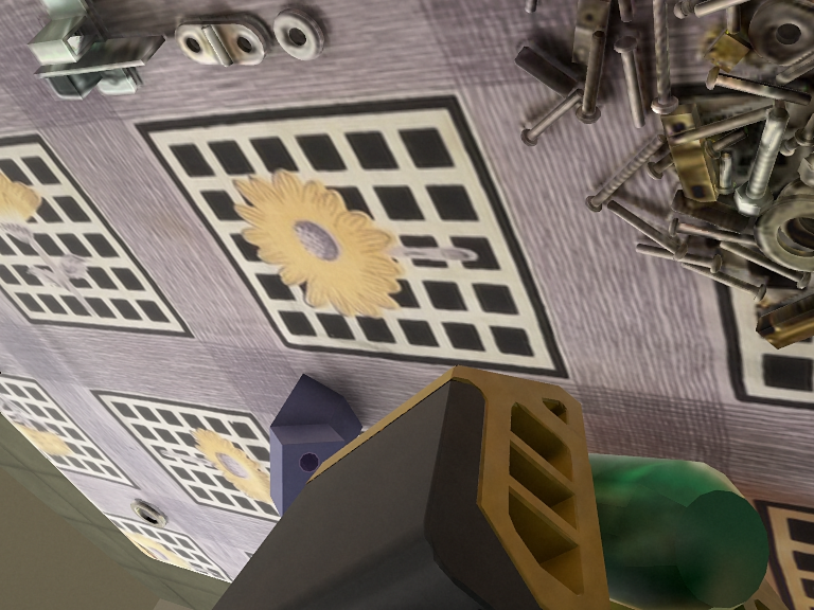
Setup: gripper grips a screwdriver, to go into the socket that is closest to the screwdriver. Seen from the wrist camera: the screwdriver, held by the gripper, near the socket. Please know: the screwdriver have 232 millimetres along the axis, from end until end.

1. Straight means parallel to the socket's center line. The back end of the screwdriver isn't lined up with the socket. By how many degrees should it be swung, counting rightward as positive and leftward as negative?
-3°
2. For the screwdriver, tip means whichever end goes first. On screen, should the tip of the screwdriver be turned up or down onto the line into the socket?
up
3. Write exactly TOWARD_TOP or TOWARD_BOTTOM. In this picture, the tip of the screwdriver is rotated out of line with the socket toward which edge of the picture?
TOWARD_BOTTOM
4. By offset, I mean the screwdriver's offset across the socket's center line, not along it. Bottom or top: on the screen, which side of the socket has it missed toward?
top
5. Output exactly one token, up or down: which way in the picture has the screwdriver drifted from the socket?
up
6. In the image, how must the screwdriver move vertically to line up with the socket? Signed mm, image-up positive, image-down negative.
-3 mm
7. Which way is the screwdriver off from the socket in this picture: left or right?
right
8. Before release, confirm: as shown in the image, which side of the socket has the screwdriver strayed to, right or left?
Right
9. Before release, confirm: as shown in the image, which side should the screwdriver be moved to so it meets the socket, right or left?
Left
